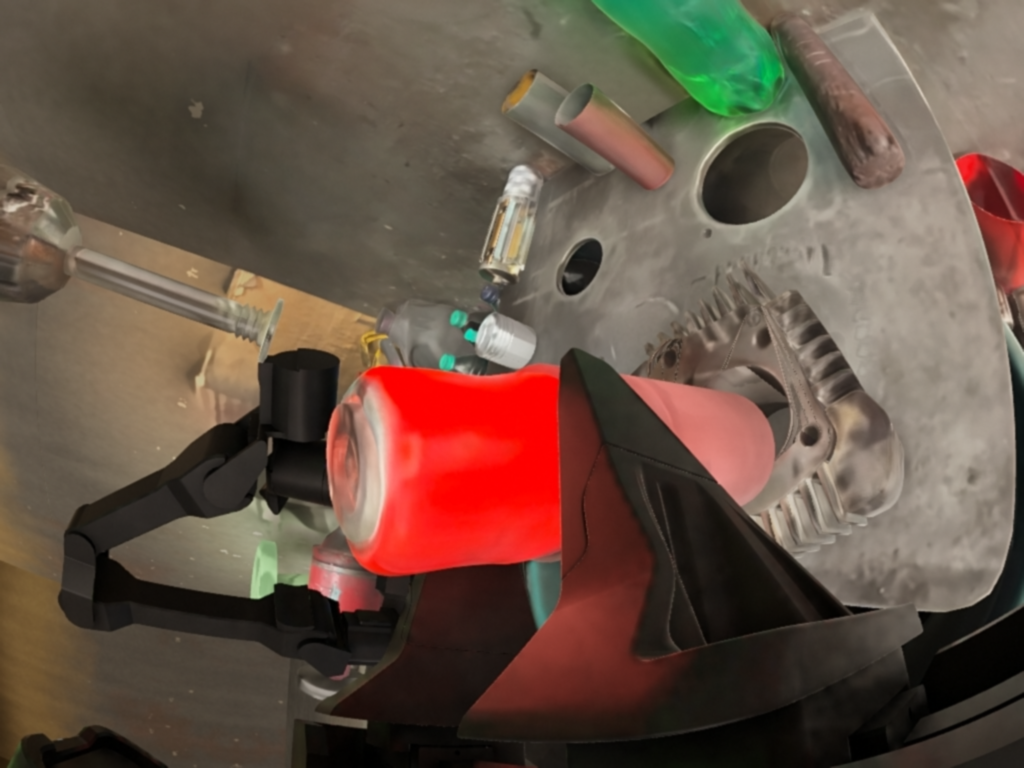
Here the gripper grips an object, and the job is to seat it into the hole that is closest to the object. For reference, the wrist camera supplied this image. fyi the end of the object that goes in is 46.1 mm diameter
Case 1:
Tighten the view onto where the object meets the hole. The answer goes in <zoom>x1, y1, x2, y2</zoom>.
<zoom>300, 198, 870, 768</zoom>
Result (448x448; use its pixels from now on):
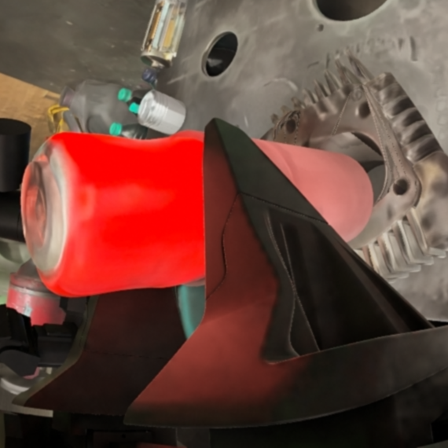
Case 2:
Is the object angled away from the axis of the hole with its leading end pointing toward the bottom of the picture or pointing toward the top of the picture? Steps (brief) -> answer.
Leading end at x=330, y=199
50 mm back along its center line: x=273, y=203
If it were straight, that would be at x=272, y=177
The difference has a component of 22.9 px toward the bottom of the picture
At about 2.56 px/mm, that's 22.9 / 2.56 = 8.9 mm
Its rear end leans asin(8.9 / 50) = 10° that way, so its leading end points toward the top of the picture
Answer: Up
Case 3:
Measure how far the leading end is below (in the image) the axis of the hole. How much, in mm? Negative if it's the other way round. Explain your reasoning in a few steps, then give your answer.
Leading end at x=330, y=199, hole at x=342, y=175
Gap along the axis ≈ 8.0 mm
Pushed straight in, it lands at x=337, y=201
Its miss has a component of 25.7 px toward the bottom of the picture
Scale that way ≈ 1.94 px/mm
Offset = 25.7 / 1.94 = 13.2 mm
Answer: 13.2
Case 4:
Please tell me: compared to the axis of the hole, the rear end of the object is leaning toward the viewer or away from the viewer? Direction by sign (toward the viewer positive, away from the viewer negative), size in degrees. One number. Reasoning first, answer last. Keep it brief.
Leading end at x=330, y=199
50 mm back along its center line: x=273, y=203
If it were straight, that would be at x=272, y=177
The difference has a component of 9.9 px toward the viewer
At about 1.98 px/mm, that's 9.9 / 1.98 = 5.0 mm
Its rear end leans asin(5.0 / 50) = 6° that way, so its leading end points away from the viewer
Answer: 6
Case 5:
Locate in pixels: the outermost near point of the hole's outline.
x=380, y=191
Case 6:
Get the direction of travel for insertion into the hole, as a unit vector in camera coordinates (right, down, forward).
[0.79, 0.28, 0.54]
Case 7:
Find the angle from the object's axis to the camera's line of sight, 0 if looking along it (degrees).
27°
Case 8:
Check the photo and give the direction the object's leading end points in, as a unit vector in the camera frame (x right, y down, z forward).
[0.80, 0.08, 0.60]
